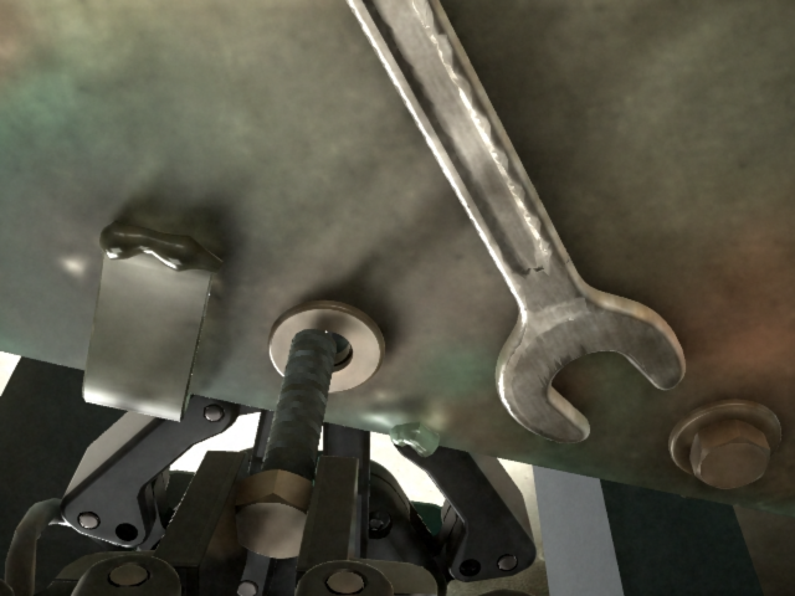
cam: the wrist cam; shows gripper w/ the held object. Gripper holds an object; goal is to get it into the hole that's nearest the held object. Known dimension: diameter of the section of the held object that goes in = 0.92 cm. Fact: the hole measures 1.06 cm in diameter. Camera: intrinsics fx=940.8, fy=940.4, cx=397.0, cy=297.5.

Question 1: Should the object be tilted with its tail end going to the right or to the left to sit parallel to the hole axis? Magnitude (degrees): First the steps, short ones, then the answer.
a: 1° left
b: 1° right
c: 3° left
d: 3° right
Leading end at (314, 343)
30 mm back along its center line: (290, 455)
If it were straight, that would be at (299, 453)
The difference has a component of 8.4 px to the left
At about 5.75 px/mm, that's 8.4 / 5.75 = 1.5 mm
Its tail end leans asin(1.5 / 30) = 3° that way, so its leading end points to the right
Answer: d

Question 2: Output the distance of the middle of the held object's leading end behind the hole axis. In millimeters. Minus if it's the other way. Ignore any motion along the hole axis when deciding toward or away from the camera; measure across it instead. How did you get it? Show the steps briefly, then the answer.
Leading end at (314, 343), hole at (325, 352)
Gap along the axis ≈ 1.5 mm
Pushed straight in, it lands at (315, 339)
Its miss has a component of 11.8 px toward the viewer
Scale that way ≈ 3.79 px/mm
Offset = 11.8 / 3.79 = 3.1 mm
Answer: -3.1

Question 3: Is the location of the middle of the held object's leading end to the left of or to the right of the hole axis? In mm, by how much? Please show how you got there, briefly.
Leading end at (314, 343), hole at (325, 352)
Gap along the axis ≈ 1.5 mm
Pushed straight in, it lands at (315, 339)
Its miss has a component of 12.2 px to the left
Scale that way ≈ 4.96 px/mm
Offset = 12.2 / 4.96 = 2.5 mm
Answer: Left, 2.5 mm

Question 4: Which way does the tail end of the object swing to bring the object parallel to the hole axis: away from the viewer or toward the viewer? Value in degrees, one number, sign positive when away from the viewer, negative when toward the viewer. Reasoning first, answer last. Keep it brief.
Leading end at (314, 343)
30 mm back along its center line: (290, 455)
If it were straight, that would be at (299, 453)
The difference has a component of 2.8 px away from the viewer
At about 3.99 px/mm, that's 2.8 / 3.99 = 0.7 mm
Its tail end leans asin(0.7 / 30) = 1° that way, so its leading end points toward the viewer
Answer: -1

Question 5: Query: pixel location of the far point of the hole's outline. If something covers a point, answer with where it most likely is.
(323, 372)

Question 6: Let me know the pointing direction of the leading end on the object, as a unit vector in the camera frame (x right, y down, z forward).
[0.07, -0.61, 0.79]
